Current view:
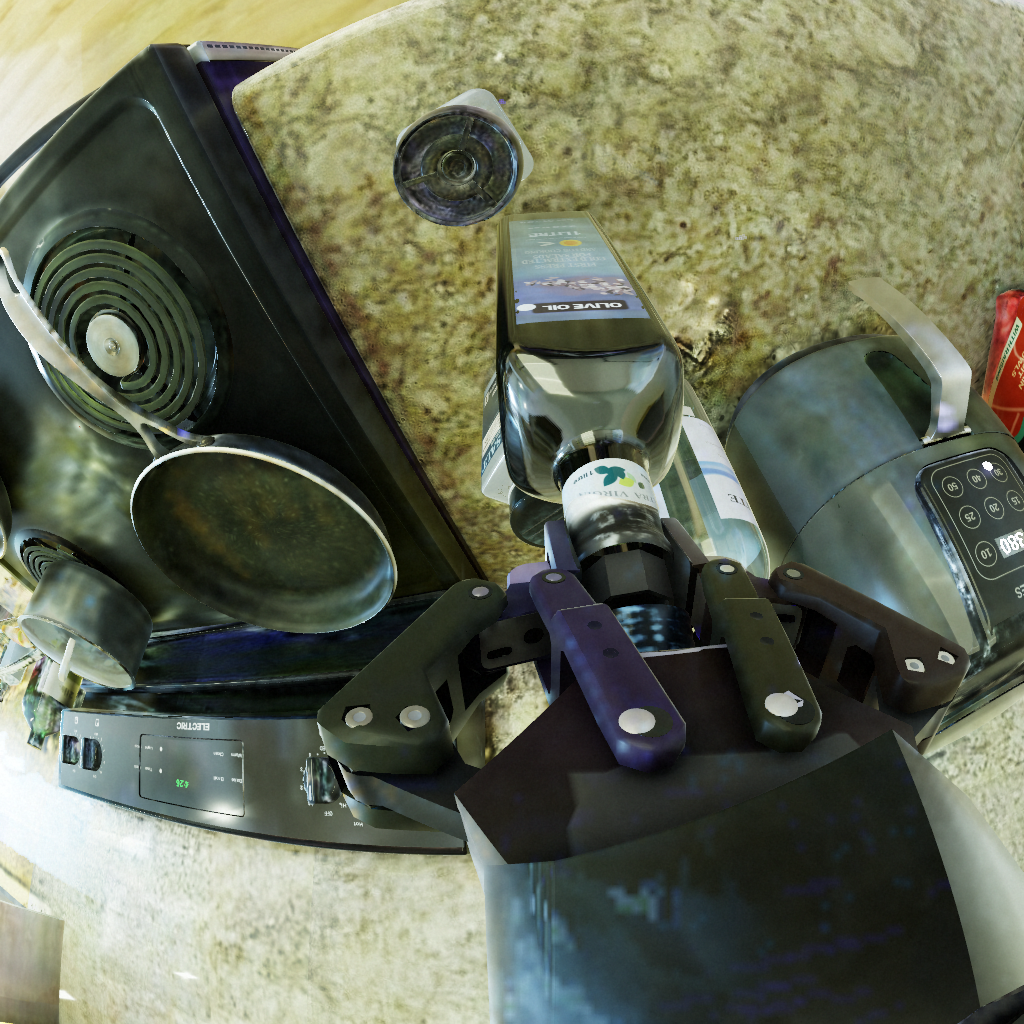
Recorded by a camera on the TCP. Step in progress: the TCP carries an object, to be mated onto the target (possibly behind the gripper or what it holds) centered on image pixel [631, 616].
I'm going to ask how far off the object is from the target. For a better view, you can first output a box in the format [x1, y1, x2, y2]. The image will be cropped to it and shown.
[540, 520, 730, 710]
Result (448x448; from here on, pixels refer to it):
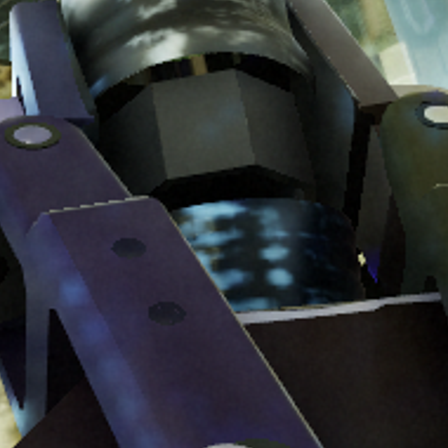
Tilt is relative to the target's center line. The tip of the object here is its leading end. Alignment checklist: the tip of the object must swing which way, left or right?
left
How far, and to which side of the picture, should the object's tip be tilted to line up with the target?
2.9° to the left
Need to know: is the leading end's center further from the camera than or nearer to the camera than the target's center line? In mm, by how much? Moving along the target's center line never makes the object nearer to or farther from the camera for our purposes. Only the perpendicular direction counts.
3.4 mm nearer
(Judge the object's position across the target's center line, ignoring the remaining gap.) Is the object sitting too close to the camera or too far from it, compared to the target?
Too close
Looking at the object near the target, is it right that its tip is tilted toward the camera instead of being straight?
Yes
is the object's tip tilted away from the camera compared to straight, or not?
no
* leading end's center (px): (219, 250)
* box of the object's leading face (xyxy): [84, 197, 354, 294]
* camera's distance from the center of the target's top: 14.9 cm
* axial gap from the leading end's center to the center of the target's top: 5.3 mm
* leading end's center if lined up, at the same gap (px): (222, 263)
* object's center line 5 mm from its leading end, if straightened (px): (226, 287)
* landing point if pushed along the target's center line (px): (212, 212)
